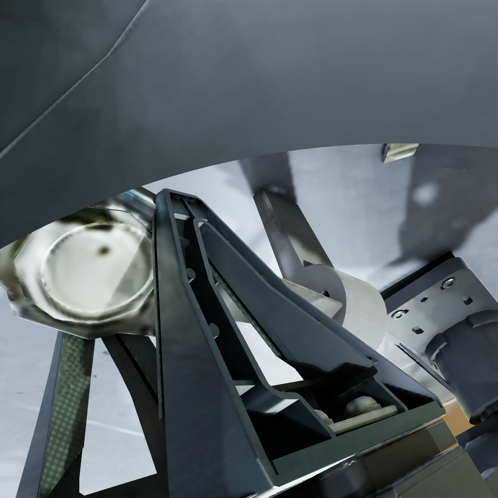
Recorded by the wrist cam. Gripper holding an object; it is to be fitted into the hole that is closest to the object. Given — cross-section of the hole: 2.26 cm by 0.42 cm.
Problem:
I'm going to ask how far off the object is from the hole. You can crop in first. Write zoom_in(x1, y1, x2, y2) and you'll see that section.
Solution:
zoom_in(260, 250, 410, 400)
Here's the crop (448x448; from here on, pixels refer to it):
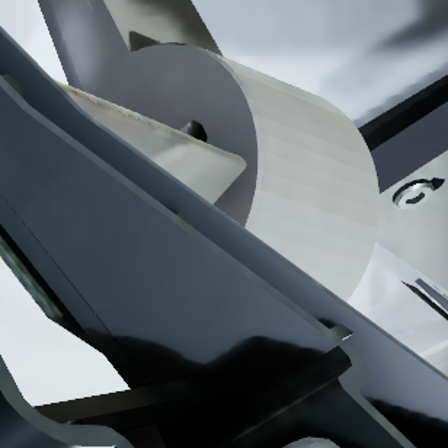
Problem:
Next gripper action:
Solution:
Roll the object 12 degrees clockwise, as seen from its tail end. Shift the object 3.2 mm up in the image and 11.2 mm away from the camera. Then slide it straight in.
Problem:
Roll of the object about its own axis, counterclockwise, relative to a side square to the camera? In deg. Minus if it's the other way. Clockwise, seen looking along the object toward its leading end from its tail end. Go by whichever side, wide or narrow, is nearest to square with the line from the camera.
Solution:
-29
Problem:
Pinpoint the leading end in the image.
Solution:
[195, 217]
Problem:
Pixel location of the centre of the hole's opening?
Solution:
[145, 177]
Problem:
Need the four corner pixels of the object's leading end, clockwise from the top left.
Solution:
[240, 154], [248, 165], [151, 279], [144, 268]
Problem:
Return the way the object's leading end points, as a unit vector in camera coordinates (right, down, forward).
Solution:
[0.73, 0.30, 0.62]
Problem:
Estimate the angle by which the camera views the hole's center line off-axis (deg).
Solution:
43 degrees
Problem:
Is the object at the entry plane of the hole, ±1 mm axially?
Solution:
yes
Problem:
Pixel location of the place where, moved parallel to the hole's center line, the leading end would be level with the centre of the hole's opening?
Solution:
[199, 219]
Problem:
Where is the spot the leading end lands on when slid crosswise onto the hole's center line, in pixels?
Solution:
[141, 176]
